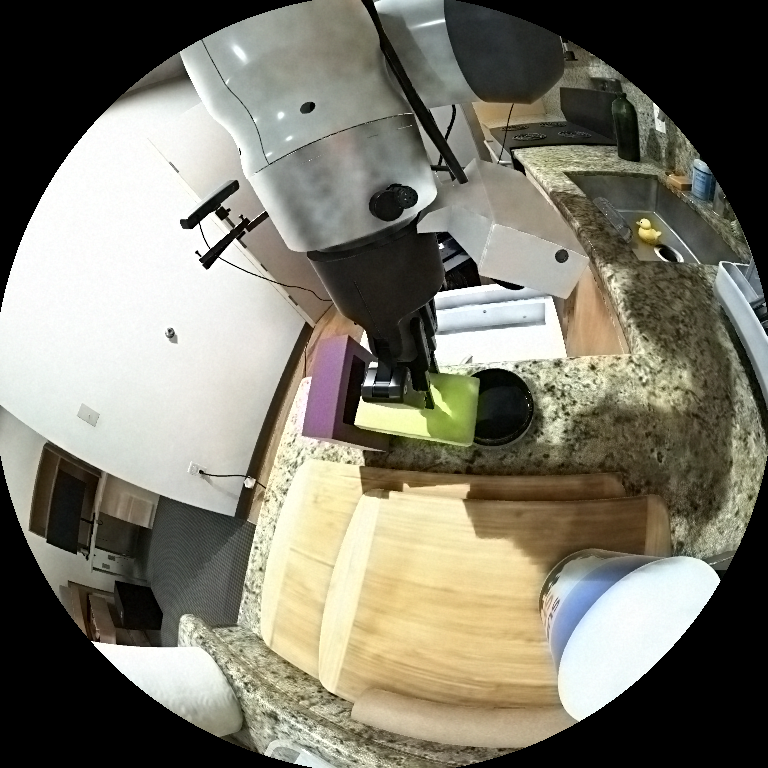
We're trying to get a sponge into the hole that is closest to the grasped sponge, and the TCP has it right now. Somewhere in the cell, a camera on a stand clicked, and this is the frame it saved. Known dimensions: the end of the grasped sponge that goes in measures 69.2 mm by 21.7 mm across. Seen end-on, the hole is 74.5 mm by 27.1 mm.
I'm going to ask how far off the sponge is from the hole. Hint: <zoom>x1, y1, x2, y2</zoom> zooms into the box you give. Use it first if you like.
<zoom>270, 290, 510, 530</zoom>
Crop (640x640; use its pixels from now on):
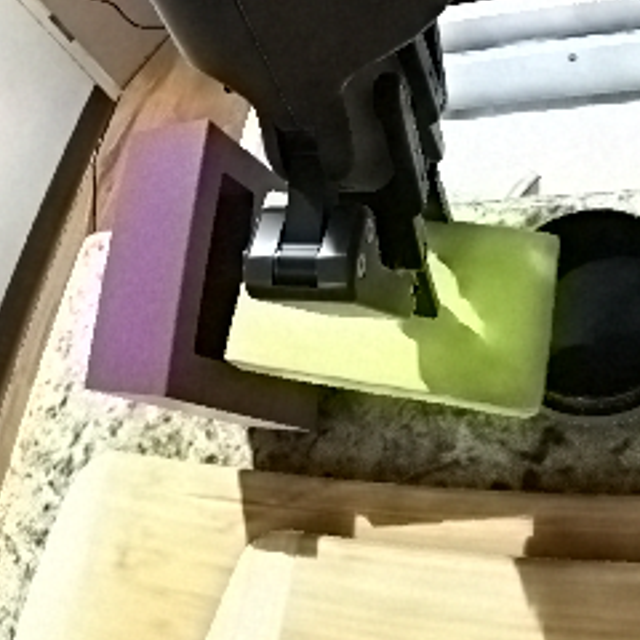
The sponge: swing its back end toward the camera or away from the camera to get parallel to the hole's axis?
toward
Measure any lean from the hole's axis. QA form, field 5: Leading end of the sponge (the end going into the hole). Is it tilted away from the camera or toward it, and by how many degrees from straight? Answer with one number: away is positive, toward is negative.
-16.8°
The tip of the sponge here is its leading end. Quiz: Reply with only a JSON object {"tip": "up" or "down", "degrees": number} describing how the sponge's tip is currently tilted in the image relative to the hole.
{"tip": "up", "degrees": 11.7}
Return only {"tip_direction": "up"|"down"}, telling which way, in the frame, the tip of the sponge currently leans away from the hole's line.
{"tip_direction": "up"}
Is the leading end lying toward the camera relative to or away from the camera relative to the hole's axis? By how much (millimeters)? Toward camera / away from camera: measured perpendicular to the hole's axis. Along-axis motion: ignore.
toward, 1 mm
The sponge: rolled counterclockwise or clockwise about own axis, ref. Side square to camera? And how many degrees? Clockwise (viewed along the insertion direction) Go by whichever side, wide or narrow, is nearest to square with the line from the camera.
clockwise, 16.1°
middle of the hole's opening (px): (226, 268)
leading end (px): (249, 280)
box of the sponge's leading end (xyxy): [221, 190, 273, 368]
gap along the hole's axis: 11 mm
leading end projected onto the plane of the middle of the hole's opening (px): (225, 281)
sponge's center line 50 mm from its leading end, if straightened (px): (368, 275)
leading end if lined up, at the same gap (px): (250, 267)
